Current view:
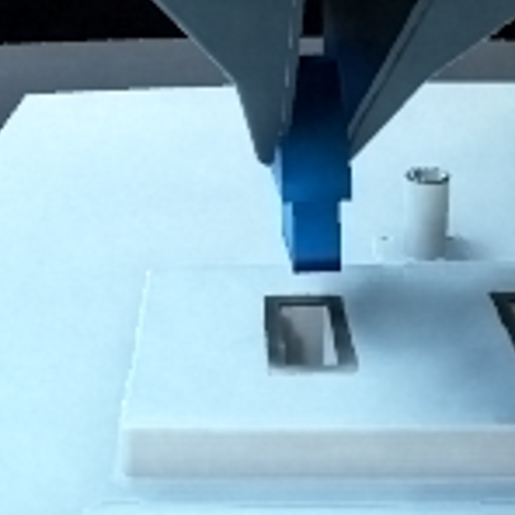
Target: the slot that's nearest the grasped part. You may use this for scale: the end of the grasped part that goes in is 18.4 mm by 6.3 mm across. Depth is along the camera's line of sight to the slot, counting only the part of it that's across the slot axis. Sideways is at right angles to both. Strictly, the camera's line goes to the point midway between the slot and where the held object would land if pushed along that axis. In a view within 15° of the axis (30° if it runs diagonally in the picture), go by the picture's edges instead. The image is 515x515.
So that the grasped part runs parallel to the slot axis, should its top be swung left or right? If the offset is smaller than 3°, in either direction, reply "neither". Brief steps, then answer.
Lower end at (309, 251)
20 mm back along its center line: (305, 108)
If it were straight, that would be at (309, 111)
The difference has a component of 4.1 px left
At about 7.39 px/mm, that's 4.1 / 7.39 = 0.6 mm
Its top leans asin(0.6 / 20) = 2° that way, so its lower end points right
Answer: neither
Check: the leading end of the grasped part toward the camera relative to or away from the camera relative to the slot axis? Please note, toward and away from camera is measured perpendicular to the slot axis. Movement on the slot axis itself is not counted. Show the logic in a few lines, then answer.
Lower end at (309, 251), slot at (307, 331)
Gap along the axis ≈ 11.3 mm
Pushed straight in, it lands at (308, 324)
Its miss has a component of 6.6 px away from the camera
Scale that way ≈ 3.18 px/mm
Offset = 6.6 / 3.18 = 2.1 mm
Answer: away
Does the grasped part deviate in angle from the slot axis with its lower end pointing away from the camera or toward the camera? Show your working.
Lower end at (309, 251)
20 mm back along its center line: (305, 108)
If it were straight, that would be at (309, 111)
The difference has a component of 3.3 px away from the camera
At about 1.92 px/mm, that's 3.3 / 1.92 = 1.7 mm
Its top leans asin(1.7 / 20) = 5° that way, so its lower end points toward the camera
Answer: toward
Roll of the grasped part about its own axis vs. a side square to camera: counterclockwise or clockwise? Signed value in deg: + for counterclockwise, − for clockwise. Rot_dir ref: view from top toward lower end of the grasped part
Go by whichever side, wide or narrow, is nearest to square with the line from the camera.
6
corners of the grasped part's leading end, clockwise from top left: (281, 233), (323, 231), (340, 271), (294, 273)
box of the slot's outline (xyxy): [279, 301, 339, 364]
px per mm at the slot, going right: 6.9
